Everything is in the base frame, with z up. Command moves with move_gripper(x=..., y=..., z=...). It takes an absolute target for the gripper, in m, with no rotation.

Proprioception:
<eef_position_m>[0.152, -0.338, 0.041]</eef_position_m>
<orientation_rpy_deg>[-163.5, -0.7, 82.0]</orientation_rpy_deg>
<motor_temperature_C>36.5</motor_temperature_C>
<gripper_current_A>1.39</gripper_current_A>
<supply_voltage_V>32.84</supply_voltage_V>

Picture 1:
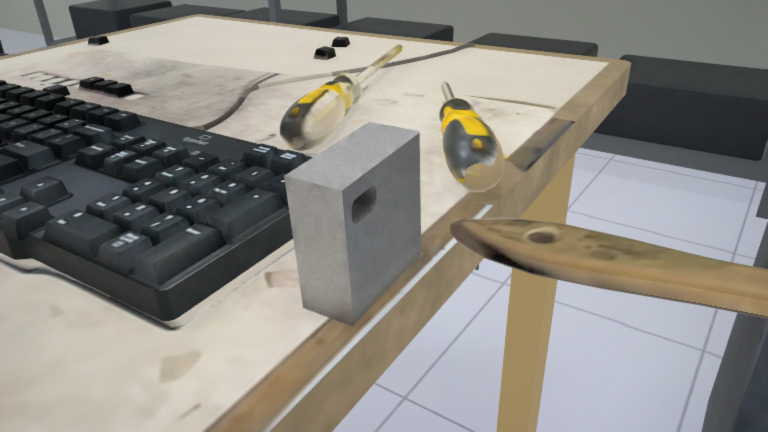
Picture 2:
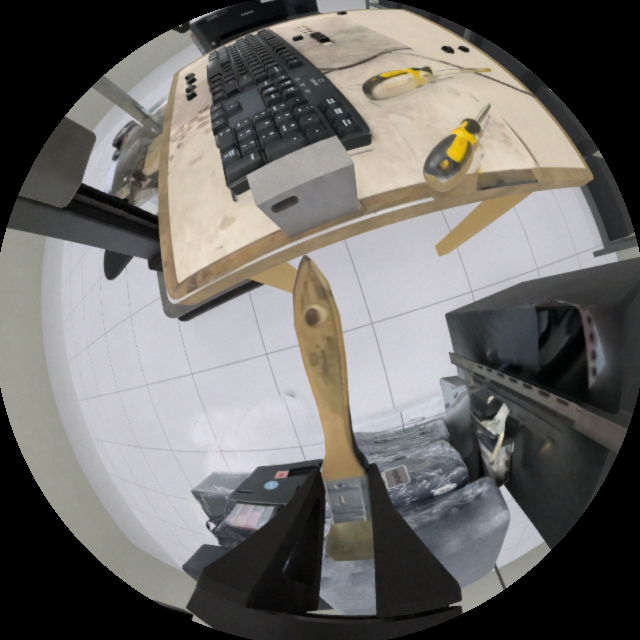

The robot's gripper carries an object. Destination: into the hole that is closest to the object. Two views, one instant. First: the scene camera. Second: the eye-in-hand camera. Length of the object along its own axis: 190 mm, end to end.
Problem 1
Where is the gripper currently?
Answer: [0.152, -0.338, 0.041]

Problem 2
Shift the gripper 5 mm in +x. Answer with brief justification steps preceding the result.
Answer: Now at [0.152, -0.338, 0.041]
Move by [0.005, 0.000, 0.000]
x: 0.152 + 0.005 = 0.157
y: -0.338 + 0.000 = -0.338
z: 0.041 + 0.000 = 0.041
Final answer: move_gripper(x=0.157, y=-0.338, z=0.041)
